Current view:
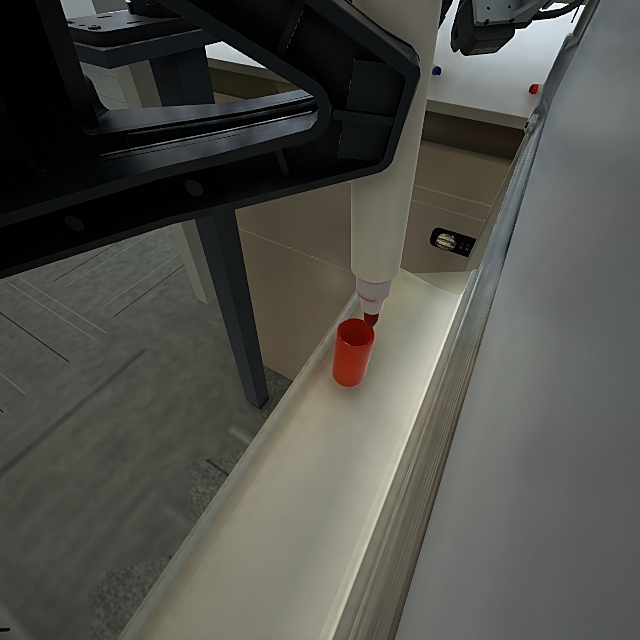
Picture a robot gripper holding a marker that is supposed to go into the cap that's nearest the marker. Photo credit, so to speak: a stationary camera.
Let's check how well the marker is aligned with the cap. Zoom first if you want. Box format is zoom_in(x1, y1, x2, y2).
zoom_in(300, 220, 430, 350)
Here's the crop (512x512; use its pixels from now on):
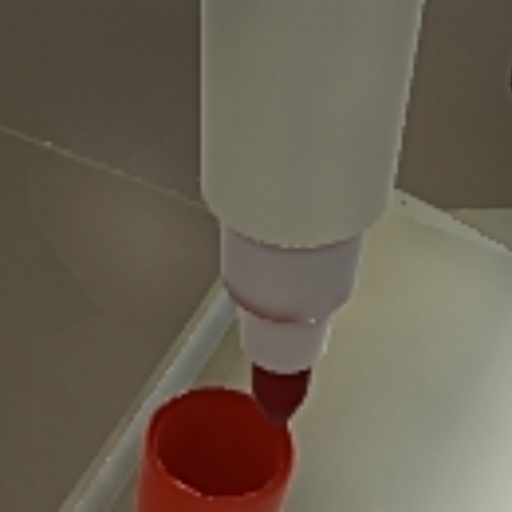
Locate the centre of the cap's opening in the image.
[220, 442]
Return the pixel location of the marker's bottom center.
[277, 417]
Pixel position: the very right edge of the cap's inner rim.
[284, 454]
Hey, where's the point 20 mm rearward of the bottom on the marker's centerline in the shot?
[295, 189]
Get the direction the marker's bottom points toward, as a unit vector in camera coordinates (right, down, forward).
[0.06, 0.66, 0.75]
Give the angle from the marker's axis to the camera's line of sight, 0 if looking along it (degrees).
40.6°
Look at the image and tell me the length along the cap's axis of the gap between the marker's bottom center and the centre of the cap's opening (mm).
3.0 mm
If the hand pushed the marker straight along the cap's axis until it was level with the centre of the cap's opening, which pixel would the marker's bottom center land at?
[271, 445]
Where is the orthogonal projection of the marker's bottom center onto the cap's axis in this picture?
[224, 414]
